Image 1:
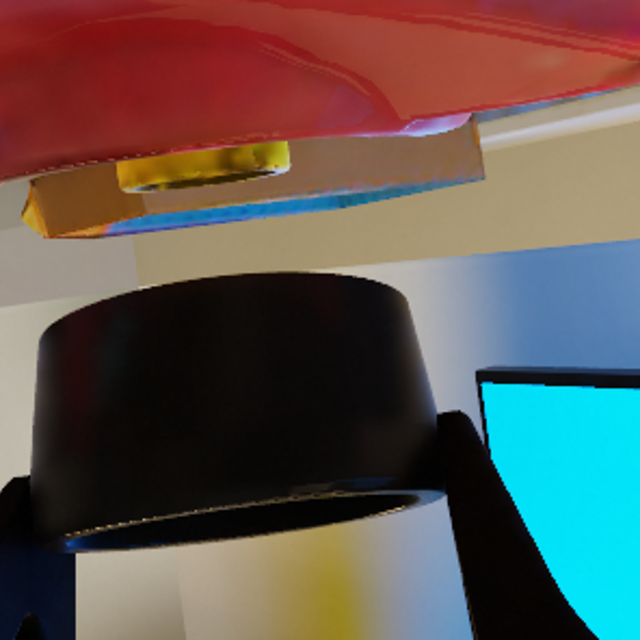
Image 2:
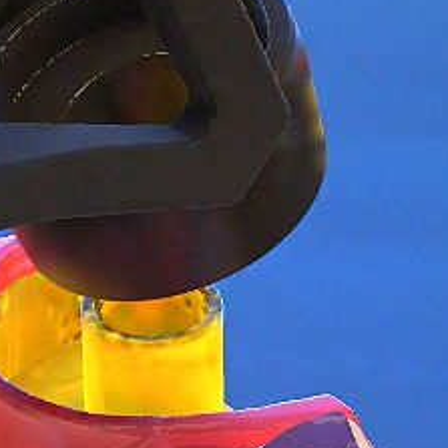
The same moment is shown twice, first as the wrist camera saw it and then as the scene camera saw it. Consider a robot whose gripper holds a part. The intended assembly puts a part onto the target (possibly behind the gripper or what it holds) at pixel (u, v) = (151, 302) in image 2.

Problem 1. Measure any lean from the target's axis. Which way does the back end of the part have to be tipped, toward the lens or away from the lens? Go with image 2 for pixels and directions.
Away from the lens

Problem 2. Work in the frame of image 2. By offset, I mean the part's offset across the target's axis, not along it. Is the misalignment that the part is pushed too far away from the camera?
Yes

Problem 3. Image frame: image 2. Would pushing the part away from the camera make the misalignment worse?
Yes

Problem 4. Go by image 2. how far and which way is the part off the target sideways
3.1 mm right

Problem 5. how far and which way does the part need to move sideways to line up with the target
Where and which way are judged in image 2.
3.1 mm left

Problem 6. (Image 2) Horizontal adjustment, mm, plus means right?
-3.1 mm

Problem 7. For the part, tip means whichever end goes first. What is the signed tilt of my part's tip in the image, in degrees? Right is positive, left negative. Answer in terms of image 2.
16°

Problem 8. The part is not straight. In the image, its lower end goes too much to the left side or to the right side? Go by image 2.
right
